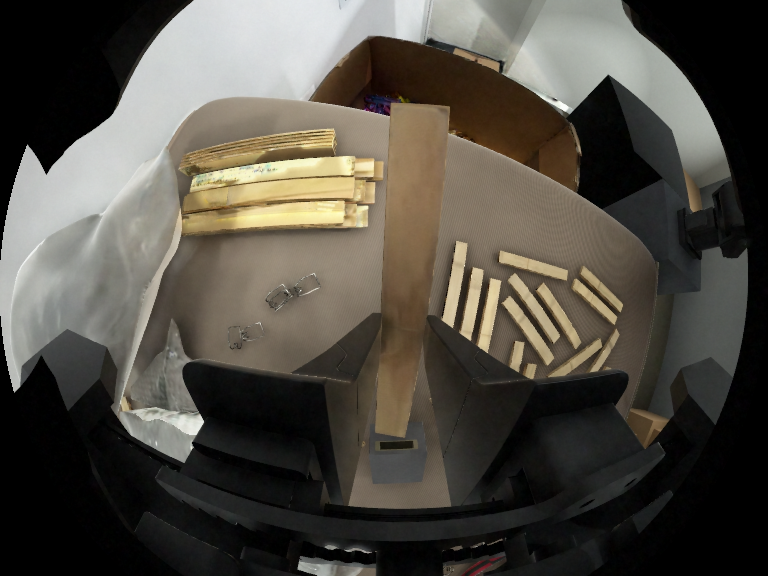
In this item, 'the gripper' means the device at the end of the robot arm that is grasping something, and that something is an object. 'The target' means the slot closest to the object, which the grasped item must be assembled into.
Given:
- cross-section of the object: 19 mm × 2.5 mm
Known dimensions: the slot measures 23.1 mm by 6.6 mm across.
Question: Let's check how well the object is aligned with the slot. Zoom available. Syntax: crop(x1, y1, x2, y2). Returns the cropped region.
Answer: crop(320, 350, 450, 480)
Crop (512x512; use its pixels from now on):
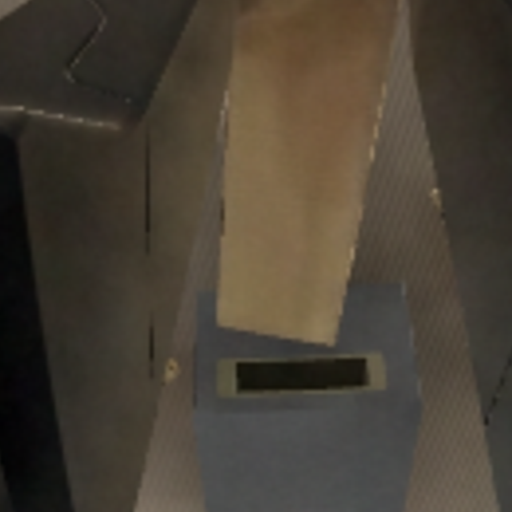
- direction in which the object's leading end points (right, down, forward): [-0.05, 0.88, 0.46]
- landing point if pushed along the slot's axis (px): (277, 385)
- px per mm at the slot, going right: 5.8
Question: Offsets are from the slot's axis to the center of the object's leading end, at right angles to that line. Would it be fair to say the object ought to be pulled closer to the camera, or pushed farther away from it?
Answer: pushed
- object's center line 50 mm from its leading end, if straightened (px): (272, 104)
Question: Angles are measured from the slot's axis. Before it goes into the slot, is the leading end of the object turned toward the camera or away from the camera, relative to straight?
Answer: away
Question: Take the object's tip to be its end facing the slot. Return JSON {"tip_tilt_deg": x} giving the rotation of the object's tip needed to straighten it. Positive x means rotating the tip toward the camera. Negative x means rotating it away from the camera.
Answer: {"tip_tilt_deg": 5}
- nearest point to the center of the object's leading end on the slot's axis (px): (301, 319)
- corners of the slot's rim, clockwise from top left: (234, 362), (366, 356), (370, 386), (234, 392)
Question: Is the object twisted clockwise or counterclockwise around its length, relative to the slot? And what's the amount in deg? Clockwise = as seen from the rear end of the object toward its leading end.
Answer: clockwise, 12°
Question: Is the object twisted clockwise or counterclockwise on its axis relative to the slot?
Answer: clockwise
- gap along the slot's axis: 16.9 mm
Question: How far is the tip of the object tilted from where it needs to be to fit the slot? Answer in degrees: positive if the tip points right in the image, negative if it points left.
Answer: -4°
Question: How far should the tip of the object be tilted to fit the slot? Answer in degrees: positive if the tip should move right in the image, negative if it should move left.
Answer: +4°
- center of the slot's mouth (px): (301, 375)
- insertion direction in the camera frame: [0.03, 0.93, 0.38]
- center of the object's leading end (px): (276, 329)
